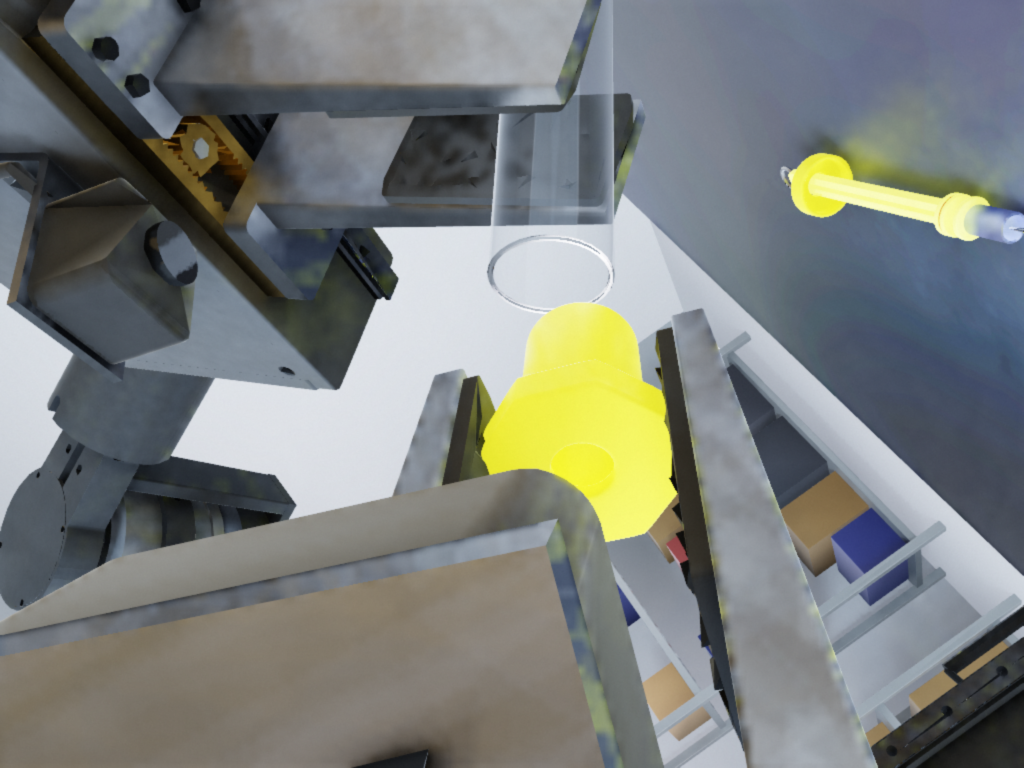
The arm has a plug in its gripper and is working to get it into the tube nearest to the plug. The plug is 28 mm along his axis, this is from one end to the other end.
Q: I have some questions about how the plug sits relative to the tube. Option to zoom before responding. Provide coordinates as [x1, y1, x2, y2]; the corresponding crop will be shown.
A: [340, 220, 760, 640]
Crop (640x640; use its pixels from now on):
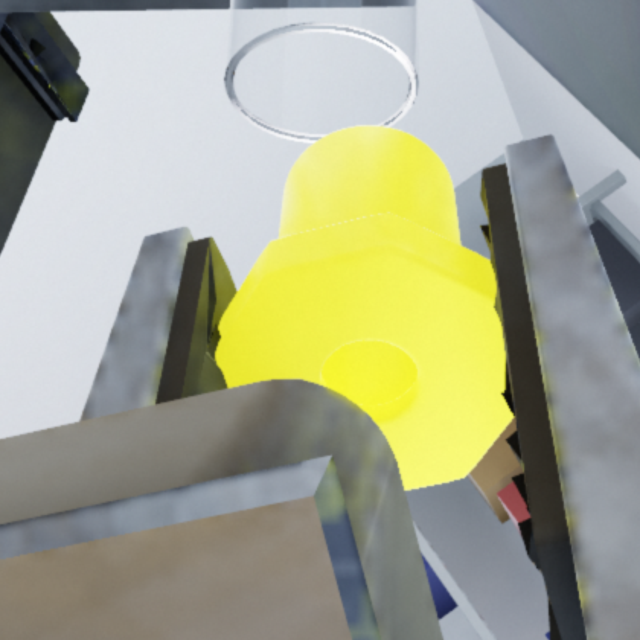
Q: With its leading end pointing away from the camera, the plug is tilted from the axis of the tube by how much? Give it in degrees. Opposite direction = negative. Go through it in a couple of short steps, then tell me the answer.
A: If it were straight, the plug would be seen about 58° from end-on
It's seen about 30° from end-on
Its back end leans 58 - 30 = 28° toward the camera, so its leading end points away from the camera
Final answer: 28
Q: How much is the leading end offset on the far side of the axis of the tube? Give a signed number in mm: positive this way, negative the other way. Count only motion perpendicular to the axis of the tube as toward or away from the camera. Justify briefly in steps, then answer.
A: Leading end at (368, 199), tube at (321, 89)
Gap along the axis ≈ 11.4 mm
Pushed straight in, it lands at (369, 100)
Its miss has a component of 10.8 px away from the camera
Scale that way ≈ 6.14 px/mm
Offset = 10.8 / 6.14 = 1.8 mm
Final answer: 1.8
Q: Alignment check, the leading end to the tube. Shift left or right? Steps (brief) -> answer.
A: Leading end at (368, 199), tube at (321, 89)
Gap along the axis ≈ 11.4 mm
Pushed straight in, it lands at (369, 100)
Its miss has a component of 49.0 px right
Scale that way ≈ 10.28 px/mm
Offset = 49.0 / 10.28 = 4.8 mm
Final answer: Left
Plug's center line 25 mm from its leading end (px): (369, 356)
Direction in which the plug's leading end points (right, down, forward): [0.06, -0.53, 0.85]
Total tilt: 28 degrees
